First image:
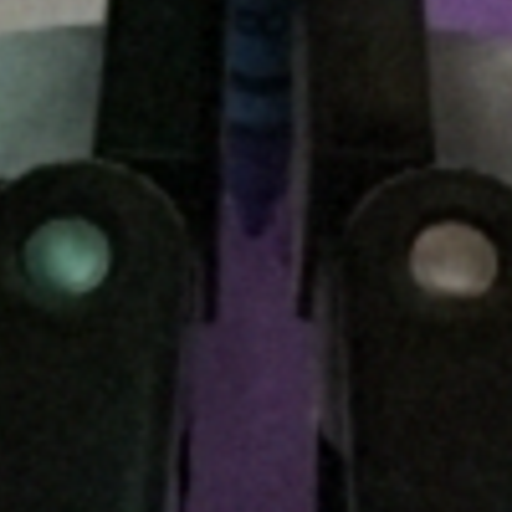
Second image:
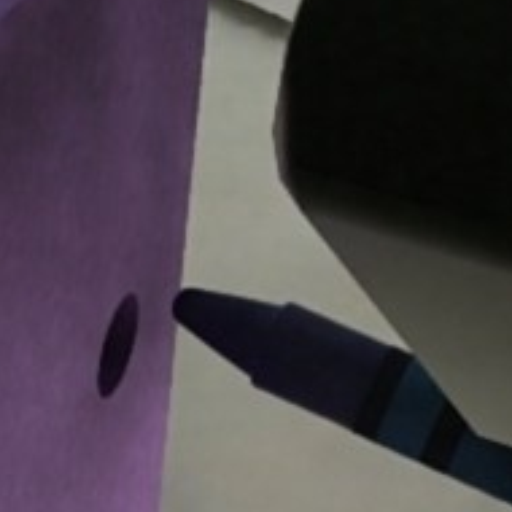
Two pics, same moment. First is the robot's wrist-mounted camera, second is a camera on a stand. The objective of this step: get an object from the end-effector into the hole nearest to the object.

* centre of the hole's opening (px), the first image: (315, 237)
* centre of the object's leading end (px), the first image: (253, 231)
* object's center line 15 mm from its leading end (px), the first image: (257, 132)
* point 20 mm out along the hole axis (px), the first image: (311, 129)
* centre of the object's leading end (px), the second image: (174, 299)
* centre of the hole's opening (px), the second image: (118, 346)
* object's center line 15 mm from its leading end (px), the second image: (335, 372)
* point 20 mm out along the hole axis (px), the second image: (348, 410)
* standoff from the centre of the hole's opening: 2.6 mm
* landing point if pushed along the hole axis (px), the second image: (145, 292)
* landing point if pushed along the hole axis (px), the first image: (254, 243)

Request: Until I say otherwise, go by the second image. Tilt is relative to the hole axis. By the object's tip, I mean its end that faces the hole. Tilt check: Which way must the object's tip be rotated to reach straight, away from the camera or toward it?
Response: The tip must be rotated 3° away from the camera.

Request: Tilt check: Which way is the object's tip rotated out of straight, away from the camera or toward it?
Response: The tip is rotated 3° toward the camera.

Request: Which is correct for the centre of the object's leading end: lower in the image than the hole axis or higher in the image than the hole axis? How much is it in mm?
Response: 4.9 mm higher

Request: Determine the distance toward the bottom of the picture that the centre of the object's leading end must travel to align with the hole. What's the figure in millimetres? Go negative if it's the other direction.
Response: 4.9

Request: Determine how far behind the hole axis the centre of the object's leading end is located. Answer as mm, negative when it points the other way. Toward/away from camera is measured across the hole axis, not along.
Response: 3.7

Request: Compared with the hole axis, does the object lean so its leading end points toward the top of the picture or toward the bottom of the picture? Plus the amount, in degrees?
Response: 9° up

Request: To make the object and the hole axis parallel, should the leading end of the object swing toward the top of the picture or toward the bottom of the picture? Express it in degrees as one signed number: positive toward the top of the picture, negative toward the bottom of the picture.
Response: -9
